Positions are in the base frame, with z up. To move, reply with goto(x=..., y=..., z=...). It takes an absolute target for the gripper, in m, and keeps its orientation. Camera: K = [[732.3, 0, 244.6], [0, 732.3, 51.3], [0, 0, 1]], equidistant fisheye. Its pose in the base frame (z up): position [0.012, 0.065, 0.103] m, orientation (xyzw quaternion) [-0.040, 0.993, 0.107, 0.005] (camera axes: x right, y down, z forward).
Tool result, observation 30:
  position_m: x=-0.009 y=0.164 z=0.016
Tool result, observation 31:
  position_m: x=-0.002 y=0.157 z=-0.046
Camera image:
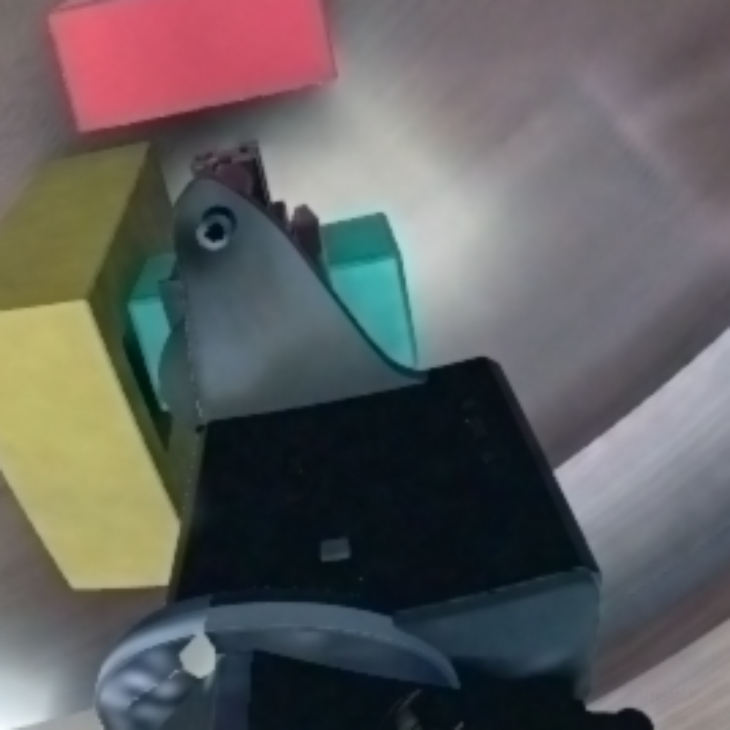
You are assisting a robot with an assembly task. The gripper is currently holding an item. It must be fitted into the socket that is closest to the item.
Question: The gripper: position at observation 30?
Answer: x=-0.009 y=0.164 z=0.016
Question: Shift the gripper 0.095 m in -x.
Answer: goto(x=-0.097, y=0.157, z=-0.046)
